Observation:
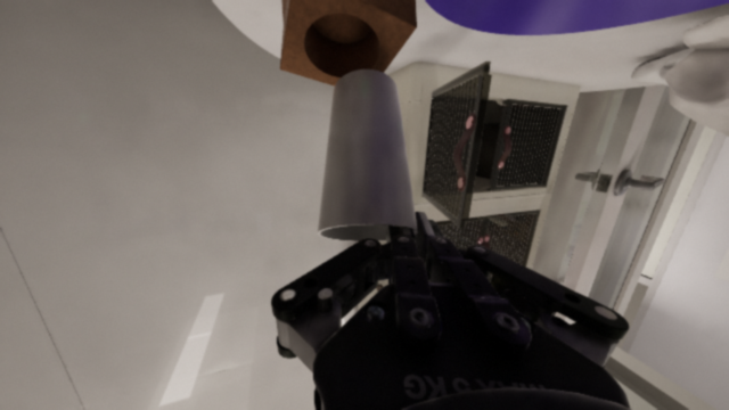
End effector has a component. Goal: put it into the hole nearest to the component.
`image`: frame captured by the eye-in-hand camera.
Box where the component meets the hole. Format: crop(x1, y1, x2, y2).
crop(220, 0, 600, 380)
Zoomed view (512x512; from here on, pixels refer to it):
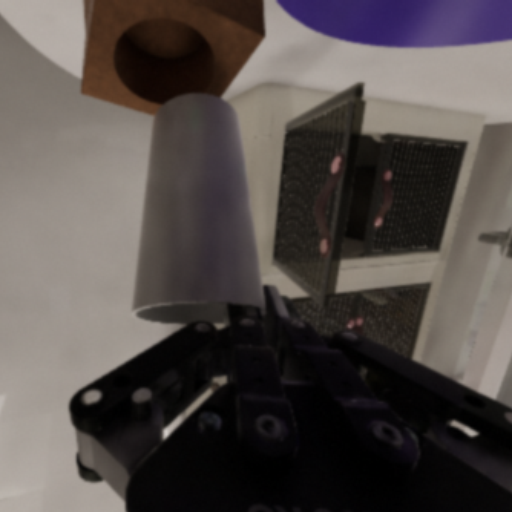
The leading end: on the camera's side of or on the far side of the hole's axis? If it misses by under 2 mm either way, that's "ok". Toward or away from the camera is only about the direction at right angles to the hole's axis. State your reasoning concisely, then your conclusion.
Leading end at (196, 129), hole at (165, 68)
Gap along the axis ≈ 29.3 mm
Pushed straight in, it lands at (196, 87)
Its miss has a component of 18.0 px away from the camera
Scale that way ≈ 1.36 px/mm
Offset = 18.0 / 1.36 = 13.2 mm
=> Far side
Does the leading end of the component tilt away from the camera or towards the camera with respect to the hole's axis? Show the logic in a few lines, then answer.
If it were straight, the component would be seen about 54° from end-on
It's seen about 48° from end-on
Its rear end leans 54 - 48 = 6° towards the camera, so its leading end points away from the camera
=> Away
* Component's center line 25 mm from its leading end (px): (196, 165)
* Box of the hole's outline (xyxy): [113, 18, 215, 104]
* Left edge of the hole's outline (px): (114, 66)
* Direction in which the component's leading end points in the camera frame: [-0.01, -0.96, 0.29]
